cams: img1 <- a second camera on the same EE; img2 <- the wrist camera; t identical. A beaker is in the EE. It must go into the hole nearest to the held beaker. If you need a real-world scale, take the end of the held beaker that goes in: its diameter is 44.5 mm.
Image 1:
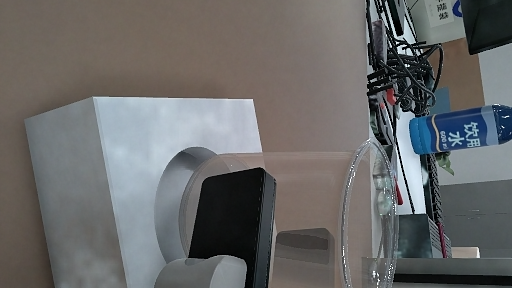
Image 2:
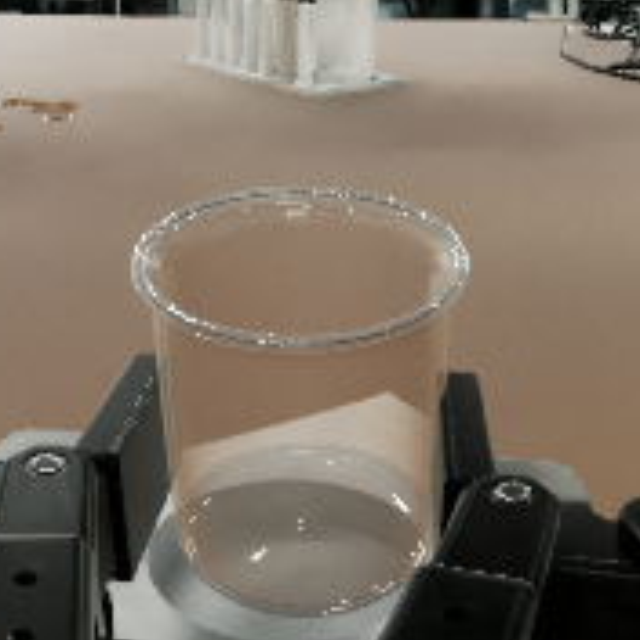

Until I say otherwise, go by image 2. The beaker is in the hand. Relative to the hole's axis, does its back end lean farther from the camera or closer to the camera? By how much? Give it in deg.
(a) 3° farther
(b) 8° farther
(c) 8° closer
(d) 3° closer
c
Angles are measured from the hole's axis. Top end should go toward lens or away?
away
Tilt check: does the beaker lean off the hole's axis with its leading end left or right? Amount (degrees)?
1° right
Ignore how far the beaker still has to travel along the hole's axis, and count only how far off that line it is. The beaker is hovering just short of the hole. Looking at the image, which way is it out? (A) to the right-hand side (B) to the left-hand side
A
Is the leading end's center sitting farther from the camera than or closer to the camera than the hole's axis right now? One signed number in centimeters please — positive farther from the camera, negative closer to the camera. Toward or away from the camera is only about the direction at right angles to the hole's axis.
0.05
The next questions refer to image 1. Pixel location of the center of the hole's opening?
(204, 213)
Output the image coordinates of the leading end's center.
(216, 214)
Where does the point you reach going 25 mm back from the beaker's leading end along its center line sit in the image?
(274, 219)
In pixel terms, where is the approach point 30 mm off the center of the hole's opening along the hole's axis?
(276, 208)
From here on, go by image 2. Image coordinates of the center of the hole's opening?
(287, 553)
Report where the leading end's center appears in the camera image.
(305, 537)
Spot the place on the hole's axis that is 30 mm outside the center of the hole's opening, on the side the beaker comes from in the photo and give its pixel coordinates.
(284, 412)
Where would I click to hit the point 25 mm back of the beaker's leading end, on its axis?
(302, 430)
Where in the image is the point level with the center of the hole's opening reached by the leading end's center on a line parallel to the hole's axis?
(306, 551)
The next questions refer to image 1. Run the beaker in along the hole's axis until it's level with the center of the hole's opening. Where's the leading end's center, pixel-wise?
(209, 214)
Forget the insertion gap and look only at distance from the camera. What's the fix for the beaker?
Move it toward the camera.
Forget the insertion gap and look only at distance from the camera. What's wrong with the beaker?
Too far from the camera.
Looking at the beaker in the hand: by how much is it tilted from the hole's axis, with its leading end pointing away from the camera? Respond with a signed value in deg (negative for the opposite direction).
3
